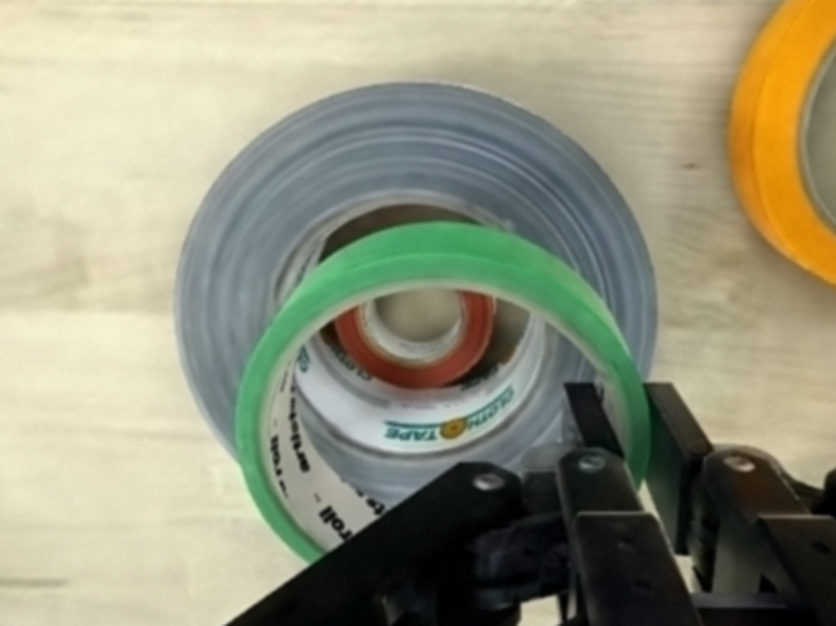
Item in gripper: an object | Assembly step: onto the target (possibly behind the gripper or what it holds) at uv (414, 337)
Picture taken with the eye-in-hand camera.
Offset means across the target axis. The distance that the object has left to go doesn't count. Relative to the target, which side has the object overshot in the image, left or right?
Right
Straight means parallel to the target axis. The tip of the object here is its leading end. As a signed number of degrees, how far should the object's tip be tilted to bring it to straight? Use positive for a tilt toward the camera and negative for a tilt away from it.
-4°
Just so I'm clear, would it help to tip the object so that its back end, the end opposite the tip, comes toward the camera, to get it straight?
Yes
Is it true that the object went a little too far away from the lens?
Yes
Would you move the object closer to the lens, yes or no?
Yes
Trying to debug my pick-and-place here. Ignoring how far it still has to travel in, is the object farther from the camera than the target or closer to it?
Farther
